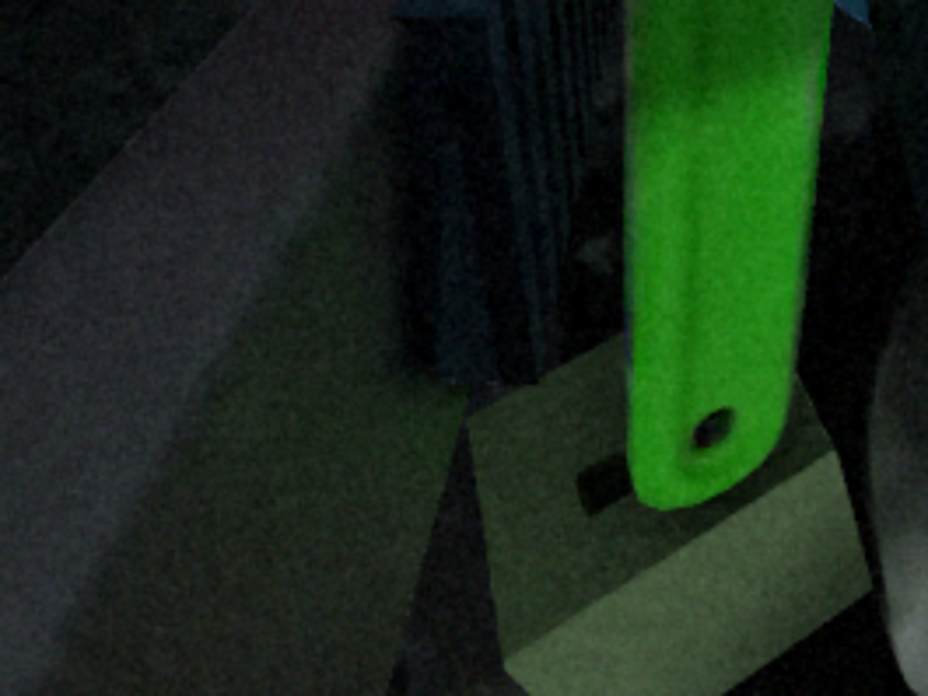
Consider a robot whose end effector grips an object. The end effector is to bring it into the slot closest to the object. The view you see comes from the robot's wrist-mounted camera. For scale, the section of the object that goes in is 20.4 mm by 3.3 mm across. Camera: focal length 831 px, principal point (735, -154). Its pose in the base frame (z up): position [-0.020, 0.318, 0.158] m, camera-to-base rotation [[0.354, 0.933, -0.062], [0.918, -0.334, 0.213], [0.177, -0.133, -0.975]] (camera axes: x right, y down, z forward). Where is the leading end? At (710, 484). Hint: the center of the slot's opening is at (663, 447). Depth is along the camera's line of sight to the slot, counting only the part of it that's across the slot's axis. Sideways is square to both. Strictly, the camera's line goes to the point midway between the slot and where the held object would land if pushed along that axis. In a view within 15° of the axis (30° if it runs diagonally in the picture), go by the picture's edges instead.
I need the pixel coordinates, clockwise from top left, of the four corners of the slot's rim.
(573, 475), (734, 379), (751, 419), (584, 521)
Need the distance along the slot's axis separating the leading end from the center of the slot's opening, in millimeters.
2.8
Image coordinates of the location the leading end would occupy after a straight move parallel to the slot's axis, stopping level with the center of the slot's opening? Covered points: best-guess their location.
(714, 495)
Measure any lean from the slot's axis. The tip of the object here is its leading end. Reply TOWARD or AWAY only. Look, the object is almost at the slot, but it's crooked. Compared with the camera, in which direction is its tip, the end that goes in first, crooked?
TOWARD
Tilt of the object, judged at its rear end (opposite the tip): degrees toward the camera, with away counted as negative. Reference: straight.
-3.2°
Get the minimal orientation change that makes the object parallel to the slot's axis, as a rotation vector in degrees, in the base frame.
[10, 6, 14]
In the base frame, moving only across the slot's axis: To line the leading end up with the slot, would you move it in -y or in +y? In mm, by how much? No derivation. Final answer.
4.3 mm -y
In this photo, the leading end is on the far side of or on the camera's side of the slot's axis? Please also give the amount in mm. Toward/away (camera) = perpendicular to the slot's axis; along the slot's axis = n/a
8.2 mm to the camera's side
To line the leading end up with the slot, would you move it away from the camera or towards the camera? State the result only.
away
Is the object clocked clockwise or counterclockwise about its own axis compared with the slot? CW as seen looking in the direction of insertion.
counterclockwise
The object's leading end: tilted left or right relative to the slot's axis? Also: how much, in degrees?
17.5° left
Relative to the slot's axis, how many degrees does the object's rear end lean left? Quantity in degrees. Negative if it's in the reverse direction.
-17.5
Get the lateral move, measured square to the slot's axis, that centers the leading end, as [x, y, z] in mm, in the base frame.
[-4.3, -4.3, -6.3]
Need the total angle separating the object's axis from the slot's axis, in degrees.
17.8
